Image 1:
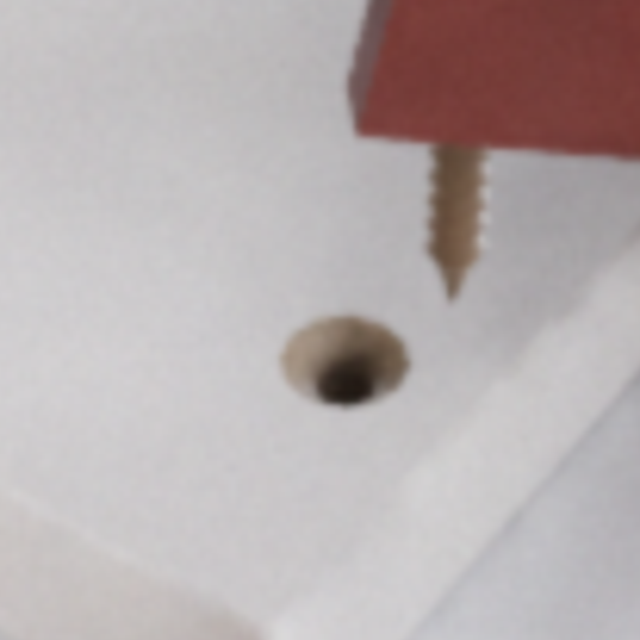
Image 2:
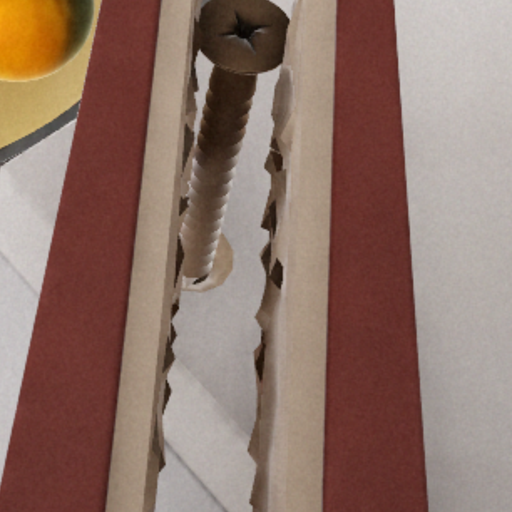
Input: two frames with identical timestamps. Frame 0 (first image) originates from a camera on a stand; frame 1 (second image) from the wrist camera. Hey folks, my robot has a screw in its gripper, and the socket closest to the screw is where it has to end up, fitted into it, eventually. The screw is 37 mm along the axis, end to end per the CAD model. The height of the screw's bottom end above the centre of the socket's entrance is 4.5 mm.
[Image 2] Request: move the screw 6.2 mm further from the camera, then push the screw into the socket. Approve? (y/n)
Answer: Yes. It's already straight, so go ahead.
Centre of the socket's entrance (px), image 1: (344, 361)
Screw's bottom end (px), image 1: (451, 305)
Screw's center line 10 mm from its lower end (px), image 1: (458, 176)
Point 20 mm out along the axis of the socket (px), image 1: (346, 102)
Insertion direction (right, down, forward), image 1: [-0.01, 0.68, 0.73]
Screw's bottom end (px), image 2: (186, 288)
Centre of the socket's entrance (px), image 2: (194, 256)
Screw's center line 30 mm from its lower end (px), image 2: (232, 85)
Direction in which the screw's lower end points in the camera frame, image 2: [-0.11, 0.69, 0.72]
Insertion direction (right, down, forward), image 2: [-0.11, 0.69, 0.71]
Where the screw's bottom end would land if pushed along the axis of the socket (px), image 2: (180, 313)
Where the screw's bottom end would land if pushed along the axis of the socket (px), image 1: (449, 359)
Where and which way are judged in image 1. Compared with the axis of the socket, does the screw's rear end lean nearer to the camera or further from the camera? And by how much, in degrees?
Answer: 0 degrees
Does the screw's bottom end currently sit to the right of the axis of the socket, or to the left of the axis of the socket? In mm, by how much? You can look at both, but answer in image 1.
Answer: Right, 6.2 mm
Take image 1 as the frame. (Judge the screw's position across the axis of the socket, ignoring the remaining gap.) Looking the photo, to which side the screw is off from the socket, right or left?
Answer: Right
